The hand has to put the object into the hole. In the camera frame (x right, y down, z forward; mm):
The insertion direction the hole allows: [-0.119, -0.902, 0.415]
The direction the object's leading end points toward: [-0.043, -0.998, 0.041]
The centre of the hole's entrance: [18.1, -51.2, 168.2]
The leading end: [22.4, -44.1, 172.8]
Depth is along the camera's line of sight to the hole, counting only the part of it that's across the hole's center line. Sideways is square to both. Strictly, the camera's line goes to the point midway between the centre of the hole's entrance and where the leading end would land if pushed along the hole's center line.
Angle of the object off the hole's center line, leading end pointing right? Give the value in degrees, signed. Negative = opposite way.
9
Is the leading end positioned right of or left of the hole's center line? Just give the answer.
Right
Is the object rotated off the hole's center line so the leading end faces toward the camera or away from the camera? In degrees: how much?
21 degrees toward
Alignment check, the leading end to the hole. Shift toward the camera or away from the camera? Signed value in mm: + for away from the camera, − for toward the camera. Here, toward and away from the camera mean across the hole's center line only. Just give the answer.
-7.9
